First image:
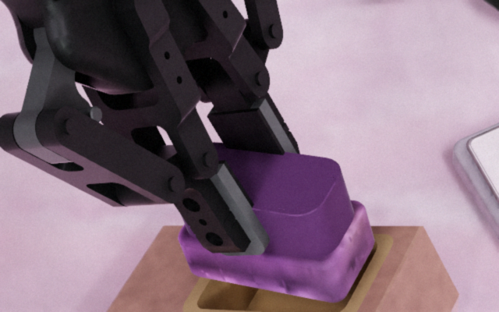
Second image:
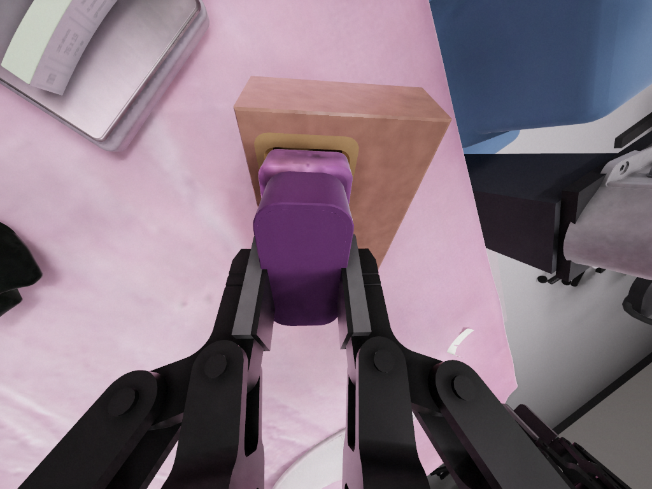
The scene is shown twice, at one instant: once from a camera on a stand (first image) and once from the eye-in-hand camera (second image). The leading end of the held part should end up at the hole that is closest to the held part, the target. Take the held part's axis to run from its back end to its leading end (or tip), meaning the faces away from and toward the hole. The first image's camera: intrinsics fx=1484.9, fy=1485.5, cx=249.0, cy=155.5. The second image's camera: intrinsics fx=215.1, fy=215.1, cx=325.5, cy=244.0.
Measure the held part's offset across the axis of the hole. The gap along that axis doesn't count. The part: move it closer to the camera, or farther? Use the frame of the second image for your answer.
Farther
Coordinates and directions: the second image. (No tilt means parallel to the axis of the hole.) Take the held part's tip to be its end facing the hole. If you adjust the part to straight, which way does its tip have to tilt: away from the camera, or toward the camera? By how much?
Toward the camera, 12 degrees
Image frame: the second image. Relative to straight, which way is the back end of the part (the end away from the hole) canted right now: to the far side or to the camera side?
Camera side
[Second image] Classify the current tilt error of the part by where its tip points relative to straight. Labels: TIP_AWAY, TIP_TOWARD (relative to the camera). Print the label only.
TIP_AWAY
